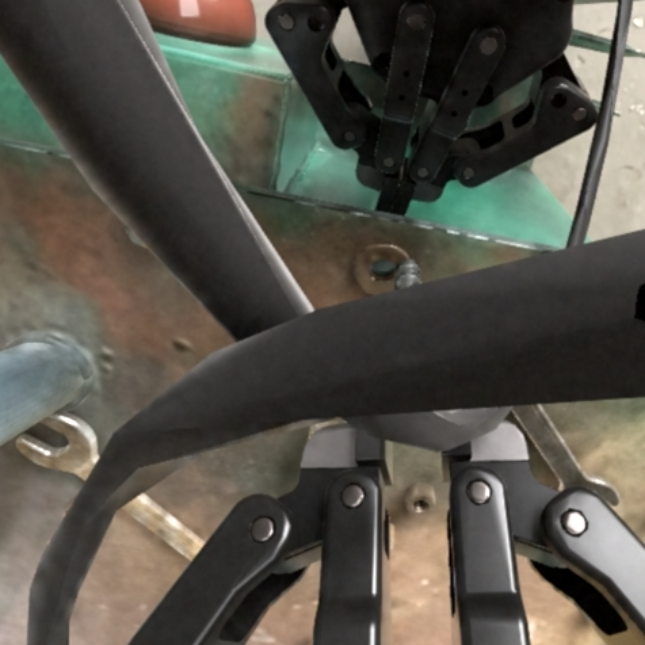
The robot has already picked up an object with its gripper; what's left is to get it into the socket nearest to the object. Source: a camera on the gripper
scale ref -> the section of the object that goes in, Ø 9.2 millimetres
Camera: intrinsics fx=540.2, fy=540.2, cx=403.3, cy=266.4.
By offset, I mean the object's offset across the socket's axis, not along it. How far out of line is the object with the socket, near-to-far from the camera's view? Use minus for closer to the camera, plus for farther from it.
-15.6 mm
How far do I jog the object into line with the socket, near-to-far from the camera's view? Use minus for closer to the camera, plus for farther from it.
+15.6 mm
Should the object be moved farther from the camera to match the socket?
Yes
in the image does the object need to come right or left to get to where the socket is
left
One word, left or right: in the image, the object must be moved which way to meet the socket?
left
